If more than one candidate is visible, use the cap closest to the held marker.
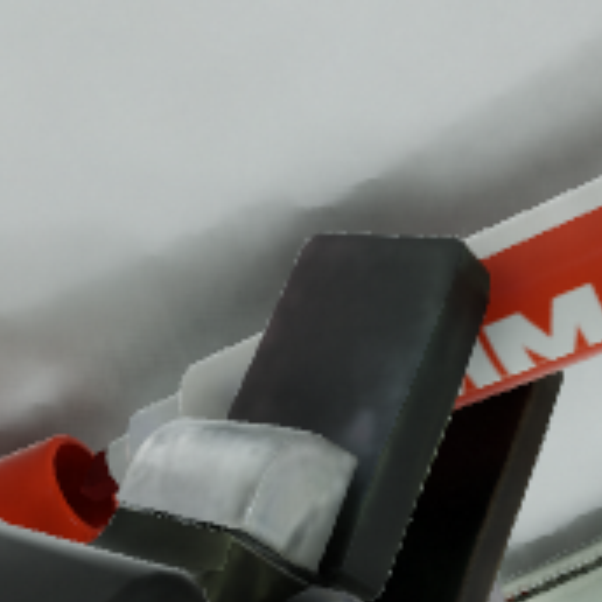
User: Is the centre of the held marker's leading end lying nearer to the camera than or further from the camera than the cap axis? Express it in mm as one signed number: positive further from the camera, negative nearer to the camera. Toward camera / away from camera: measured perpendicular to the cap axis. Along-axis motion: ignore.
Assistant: -0.1
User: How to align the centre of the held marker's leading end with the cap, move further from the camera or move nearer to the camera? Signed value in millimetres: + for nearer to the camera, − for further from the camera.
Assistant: -0.1
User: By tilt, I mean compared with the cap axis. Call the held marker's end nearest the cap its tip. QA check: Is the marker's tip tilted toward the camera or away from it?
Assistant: The tip is tilted 5.8° away from the camera.
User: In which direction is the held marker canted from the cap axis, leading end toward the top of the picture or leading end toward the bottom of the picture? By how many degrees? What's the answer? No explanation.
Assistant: 4.1° up
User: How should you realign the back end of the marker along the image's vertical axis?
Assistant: Tilt it up
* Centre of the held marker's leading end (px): (88, 486)
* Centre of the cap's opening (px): (85, 485)
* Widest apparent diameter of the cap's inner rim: 93 px
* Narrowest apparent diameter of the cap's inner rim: 47 px
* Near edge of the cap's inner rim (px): (62, 496)
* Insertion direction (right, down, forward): [-0.86, 0.44, 0.25]
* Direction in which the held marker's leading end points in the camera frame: [-0.87, 0.36, 0.34]
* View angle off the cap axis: 60.6°
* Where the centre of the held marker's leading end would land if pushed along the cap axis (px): (85, 488)
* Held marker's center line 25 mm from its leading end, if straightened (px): (252, 402)
